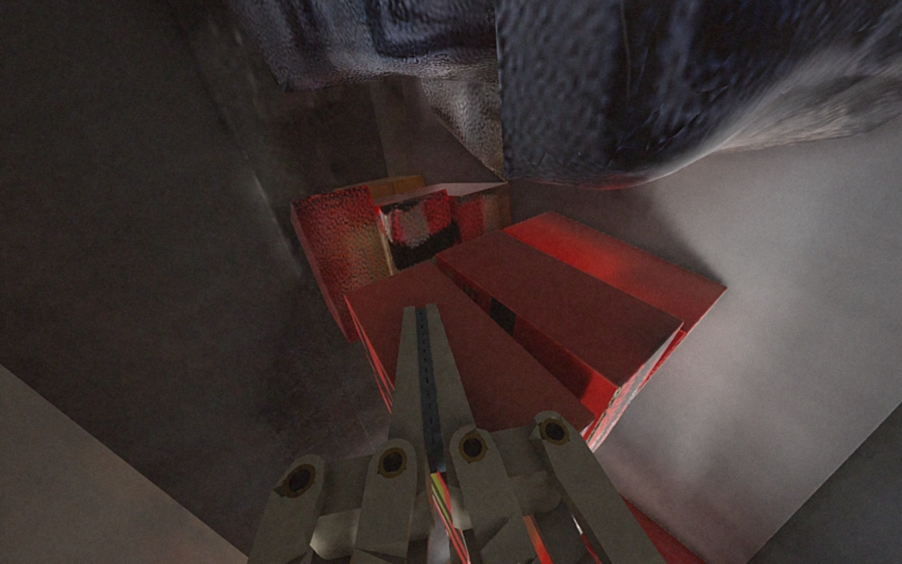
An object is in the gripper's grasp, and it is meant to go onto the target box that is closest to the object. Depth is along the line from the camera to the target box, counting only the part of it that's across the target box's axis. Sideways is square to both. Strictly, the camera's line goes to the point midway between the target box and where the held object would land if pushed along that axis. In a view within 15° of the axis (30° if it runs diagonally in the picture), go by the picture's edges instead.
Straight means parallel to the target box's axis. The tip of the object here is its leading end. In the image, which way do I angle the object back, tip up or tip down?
Tip up
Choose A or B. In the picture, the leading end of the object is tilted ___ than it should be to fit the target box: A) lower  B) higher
A
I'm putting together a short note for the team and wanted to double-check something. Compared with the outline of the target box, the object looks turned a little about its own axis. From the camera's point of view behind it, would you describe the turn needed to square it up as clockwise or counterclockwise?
Counterclockwise
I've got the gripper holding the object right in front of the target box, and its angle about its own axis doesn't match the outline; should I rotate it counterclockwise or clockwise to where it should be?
Rotate it 2.1° counterclockwise.
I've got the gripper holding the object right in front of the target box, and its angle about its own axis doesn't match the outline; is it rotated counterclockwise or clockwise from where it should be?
It's rotated 2.1° clockwise from where it should be.
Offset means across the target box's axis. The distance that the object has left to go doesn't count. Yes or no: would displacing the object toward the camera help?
Yes
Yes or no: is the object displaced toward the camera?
No
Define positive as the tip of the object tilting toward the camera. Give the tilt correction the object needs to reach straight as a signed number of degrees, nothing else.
-2.9
